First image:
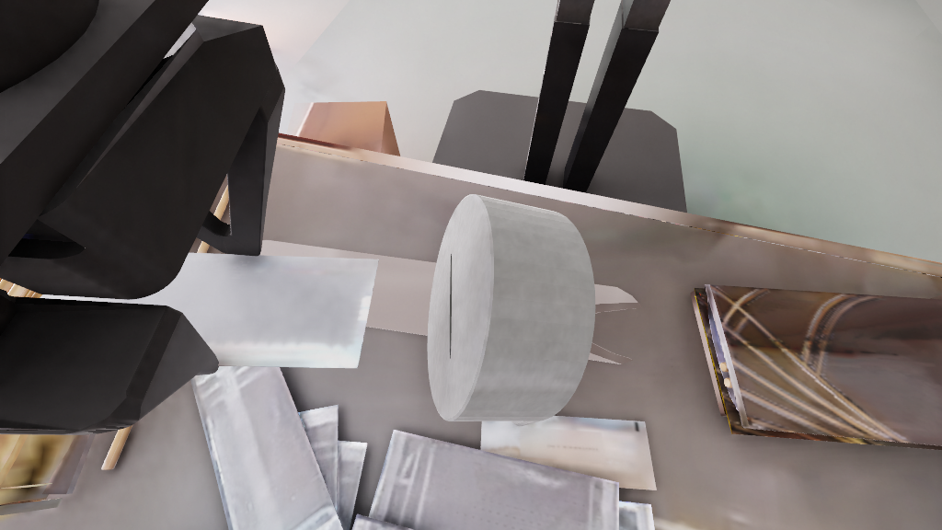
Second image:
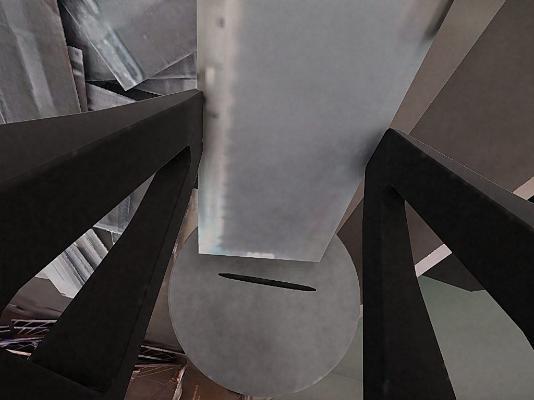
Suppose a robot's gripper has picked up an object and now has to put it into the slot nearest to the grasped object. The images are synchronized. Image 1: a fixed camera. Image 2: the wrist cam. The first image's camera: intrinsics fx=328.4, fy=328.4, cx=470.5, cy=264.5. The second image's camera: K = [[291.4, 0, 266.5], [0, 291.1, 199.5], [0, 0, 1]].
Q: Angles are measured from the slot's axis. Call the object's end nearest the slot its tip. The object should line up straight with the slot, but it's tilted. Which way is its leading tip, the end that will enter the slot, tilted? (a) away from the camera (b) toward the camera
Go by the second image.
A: b
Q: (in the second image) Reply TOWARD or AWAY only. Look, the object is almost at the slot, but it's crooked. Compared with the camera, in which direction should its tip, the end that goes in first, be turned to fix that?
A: AWAY
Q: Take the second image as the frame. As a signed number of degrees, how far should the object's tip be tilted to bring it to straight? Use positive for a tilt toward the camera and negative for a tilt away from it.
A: -15°
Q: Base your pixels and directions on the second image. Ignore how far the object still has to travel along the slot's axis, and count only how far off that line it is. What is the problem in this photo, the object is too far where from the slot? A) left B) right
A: A
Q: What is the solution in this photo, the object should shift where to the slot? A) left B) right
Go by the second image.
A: B
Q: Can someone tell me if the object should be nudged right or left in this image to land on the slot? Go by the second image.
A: It should be nudged right.
